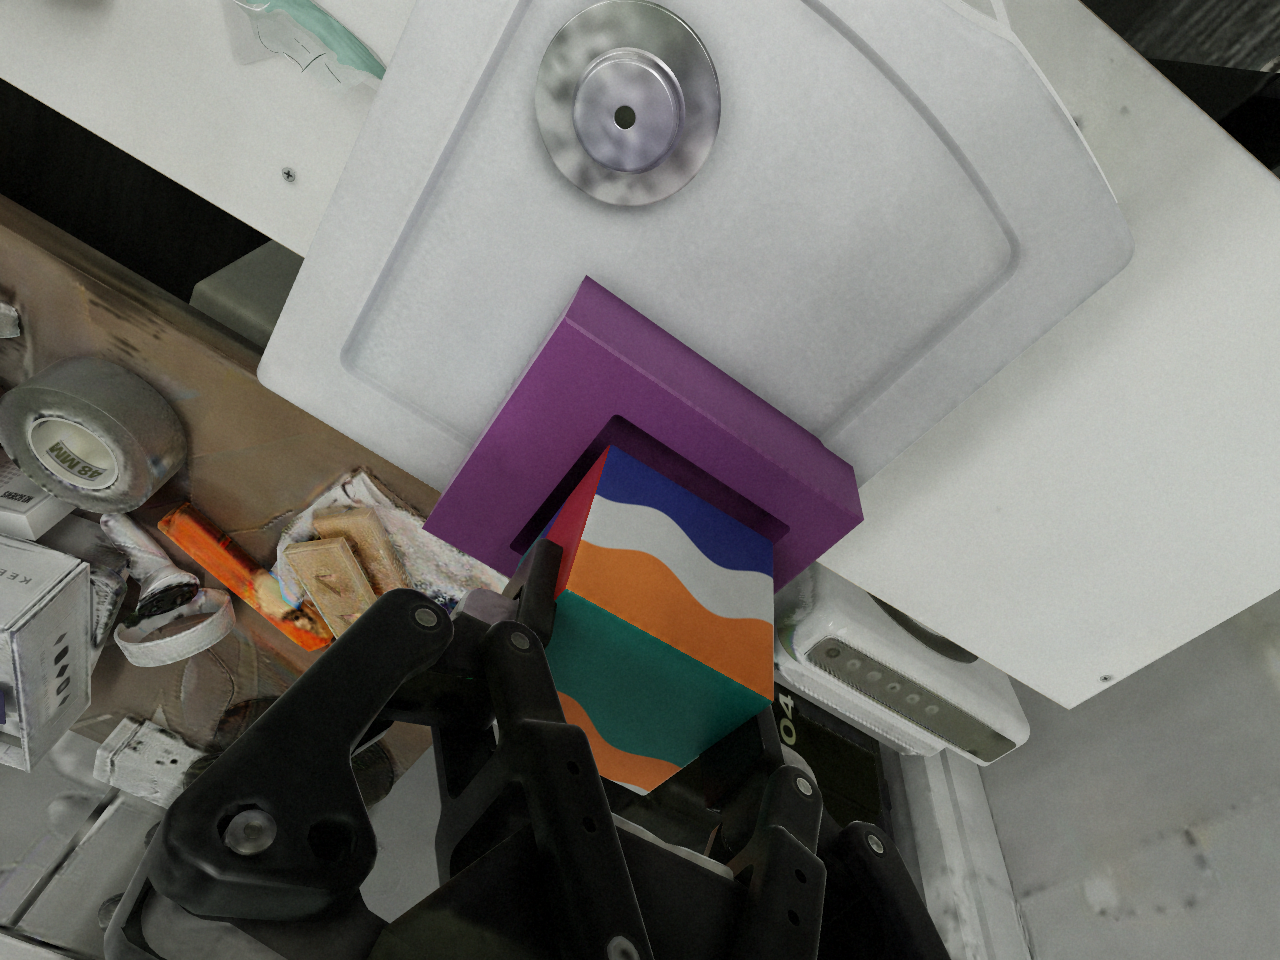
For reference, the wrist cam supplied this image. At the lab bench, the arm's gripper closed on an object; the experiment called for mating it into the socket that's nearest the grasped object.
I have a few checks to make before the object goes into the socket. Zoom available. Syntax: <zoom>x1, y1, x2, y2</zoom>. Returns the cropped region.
<zoom>410, 310, 930, 830</zoom>
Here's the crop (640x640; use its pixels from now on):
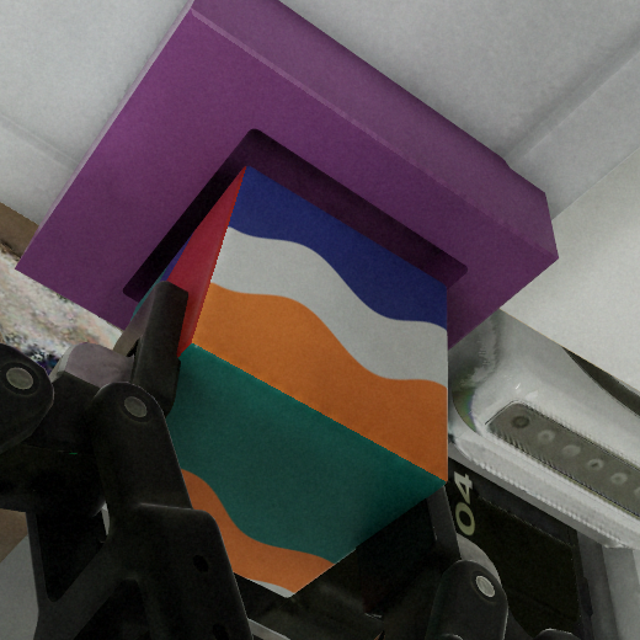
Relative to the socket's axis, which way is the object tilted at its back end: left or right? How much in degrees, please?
left, 1°
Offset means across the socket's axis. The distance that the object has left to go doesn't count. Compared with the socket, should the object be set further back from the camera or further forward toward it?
Further forward
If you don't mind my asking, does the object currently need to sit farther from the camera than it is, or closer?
closer
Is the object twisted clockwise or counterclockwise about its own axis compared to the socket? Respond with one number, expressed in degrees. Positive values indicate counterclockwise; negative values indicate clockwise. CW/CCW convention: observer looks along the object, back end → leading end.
2
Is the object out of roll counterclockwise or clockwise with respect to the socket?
counterclockwise
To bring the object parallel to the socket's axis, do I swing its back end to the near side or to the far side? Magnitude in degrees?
near side, 1°
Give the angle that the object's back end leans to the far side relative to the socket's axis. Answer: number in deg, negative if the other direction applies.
1
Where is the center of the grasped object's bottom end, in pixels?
[285, 295]
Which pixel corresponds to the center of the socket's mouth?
[288, 280]
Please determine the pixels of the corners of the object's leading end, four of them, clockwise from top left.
[247, 160], [449, 284], [316, 406], [134, 306]
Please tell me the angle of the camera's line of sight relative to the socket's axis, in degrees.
40°
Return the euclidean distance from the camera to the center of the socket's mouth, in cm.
22.2 cm
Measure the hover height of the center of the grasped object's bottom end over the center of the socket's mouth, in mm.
1.8 mm
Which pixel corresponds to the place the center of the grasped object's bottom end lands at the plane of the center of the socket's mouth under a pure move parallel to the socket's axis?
[286, 291]
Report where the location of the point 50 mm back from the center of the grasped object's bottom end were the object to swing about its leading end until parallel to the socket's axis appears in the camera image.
[256, 457]
